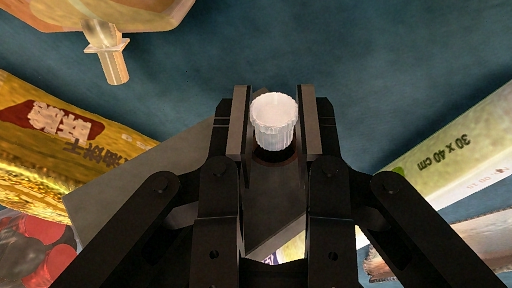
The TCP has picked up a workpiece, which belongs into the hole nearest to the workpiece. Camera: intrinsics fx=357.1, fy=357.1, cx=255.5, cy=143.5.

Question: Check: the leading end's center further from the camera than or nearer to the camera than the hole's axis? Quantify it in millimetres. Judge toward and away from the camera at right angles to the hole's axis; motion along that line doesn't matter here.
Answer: nearer, 4.9 mm
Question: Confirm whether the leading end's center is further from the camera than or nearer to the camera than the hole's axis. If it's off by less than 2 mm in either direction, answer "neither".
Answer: nearer
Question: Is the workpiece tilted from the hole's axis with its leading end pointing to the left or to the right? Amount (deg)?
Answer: 0°
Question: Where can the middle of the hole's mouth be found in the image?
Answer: [273, 144]
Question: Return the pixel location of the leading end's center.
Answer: [274, 137]
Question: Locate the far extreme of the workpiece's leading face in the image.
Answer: [273, 122]
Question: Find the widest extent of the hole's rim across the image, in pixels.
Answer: 46 px
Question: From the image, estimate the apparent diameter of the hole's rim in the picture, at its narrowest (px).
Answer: 36 px
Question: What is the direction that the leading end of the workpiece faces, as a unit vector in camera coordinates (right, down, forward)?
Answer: [0.05, 0.61, 0.79]
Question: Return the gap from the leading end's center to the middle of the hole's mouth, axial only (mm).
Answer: 11.3 mm
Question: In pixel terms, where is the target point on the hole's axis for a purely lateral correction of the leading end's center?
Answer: [273, 128]
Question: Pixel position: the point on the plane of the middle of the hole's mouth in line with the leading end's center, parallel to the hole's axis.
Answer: [274, 152]
